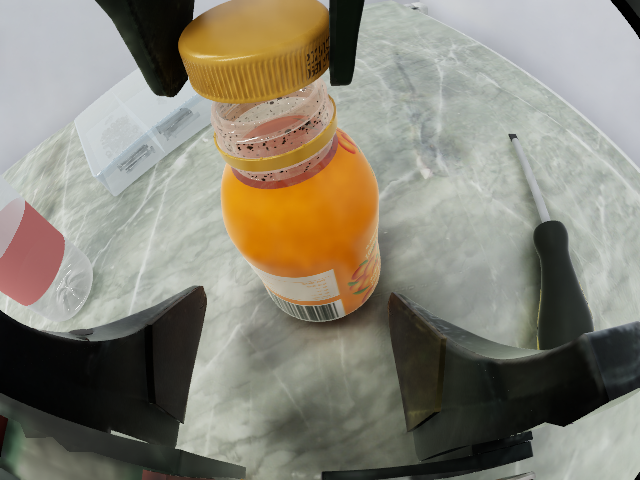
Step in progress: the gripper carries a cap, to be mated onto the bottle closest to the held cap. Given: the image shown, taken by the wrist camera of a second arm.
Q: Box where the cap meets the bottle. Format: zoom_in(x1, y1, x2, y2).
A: zoom_in(130, 0, 400, 270)
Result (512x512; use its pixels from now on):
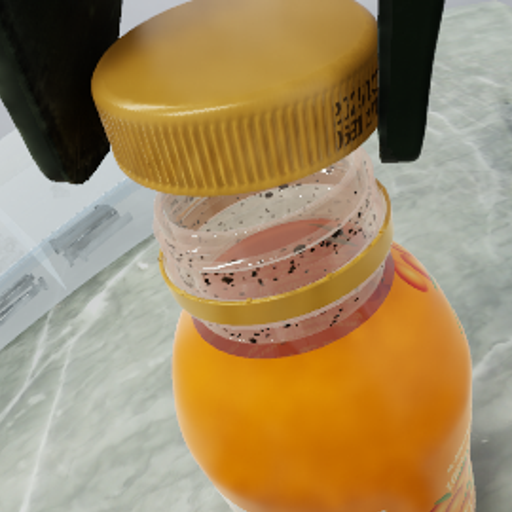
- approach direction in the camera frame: [0.16, 0.54, 0.83]
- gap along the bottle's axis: 11.2 mm
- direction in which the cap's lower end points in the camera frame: [0.04, 0.42, 0.90]
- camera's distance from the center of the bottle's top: 10.0 cm
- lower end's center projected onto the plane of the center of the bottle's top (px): [264, 171]
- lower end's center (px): [246, 109]

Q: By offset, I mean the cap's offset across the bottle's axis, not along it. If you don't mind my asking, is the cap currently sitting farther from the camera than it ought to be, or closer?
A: closer
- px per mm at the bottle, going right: 6.4

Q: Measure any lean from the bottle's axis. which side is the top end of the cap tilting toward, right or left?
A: right

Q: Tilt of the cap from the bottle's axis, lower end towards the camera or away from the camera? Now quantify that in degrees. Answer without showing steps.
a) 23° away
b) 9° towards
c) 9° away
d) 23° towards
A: c

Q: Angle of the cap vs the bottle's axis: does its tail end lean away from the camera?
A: no
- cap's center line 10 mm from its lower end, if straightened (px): [227, 50]
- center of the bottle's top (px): [254, 171]
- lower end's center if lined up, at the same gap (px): [235, 110]
